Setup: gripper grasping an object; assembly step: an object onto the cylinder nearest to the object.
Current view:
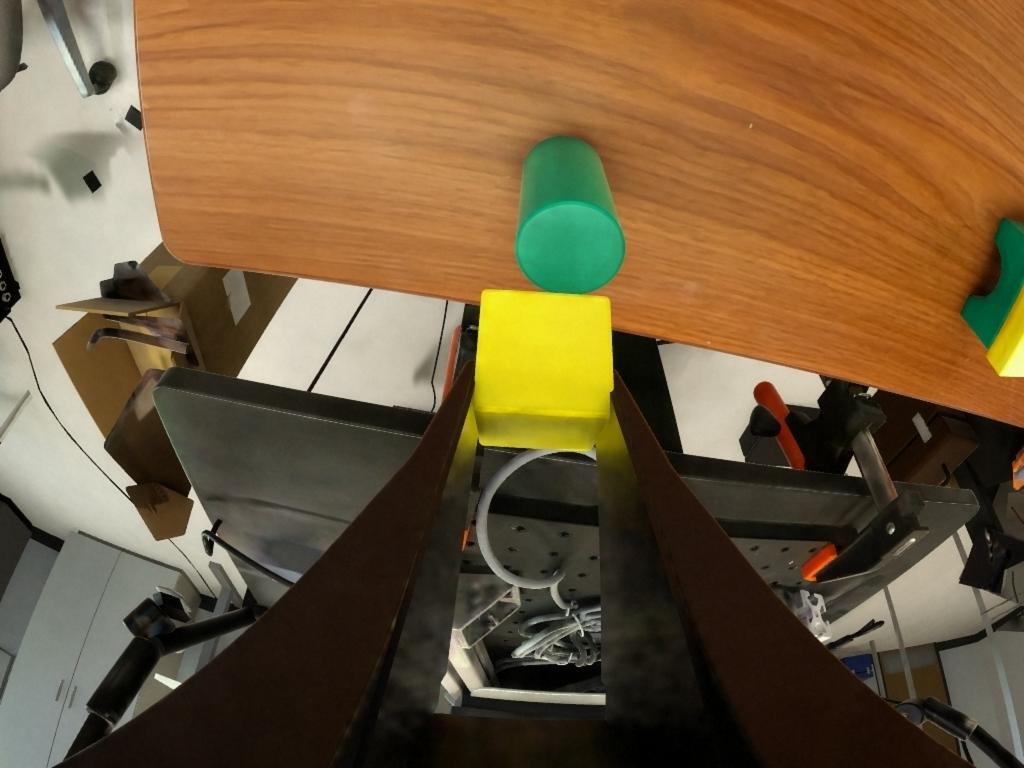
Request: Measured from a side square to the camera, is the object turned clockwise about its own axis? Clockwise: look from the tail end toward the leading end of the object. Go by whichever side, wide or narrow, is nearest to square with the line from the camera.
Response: yes
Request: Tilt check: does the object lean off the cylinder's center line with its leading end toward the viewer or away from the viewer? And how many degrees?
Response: 25° toward
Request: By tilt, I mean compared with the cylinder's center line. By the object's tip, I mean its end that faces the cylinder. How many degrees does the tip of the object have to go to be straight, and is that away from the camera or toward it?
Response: 25°, away from the camera
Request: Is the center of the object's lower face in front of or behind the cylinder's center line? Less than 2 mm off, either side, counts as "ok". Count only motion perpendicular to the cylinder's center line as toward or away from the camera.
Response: behind
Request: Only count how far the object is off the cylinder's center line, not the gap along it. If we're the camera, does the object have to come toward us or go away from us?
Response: toward us
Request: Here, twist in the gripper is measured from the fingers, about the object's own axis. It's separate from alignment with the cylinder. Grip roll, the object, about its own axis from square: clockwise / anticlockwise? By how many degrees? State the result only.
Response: 1° clockwise
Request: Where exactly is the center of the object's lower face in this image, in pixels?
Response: (542, 321)
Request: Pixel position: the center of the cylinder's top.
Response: (570, 251)
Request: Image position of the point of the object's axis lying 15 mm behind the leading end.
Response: (539, 378)
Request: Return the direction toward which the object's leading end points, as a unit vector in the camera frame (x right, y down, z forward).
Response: [0.06, -0.93, 0.35]
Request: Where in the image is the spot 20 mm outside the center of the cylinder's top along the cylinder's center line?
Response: (574, 293)
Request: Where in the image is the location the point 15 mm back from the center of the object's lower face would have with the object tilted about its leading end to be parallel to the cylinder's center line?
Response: (541, 361)
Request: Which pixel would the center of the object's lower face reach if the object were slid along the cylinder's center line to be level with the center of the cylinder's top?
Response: (542, 282)
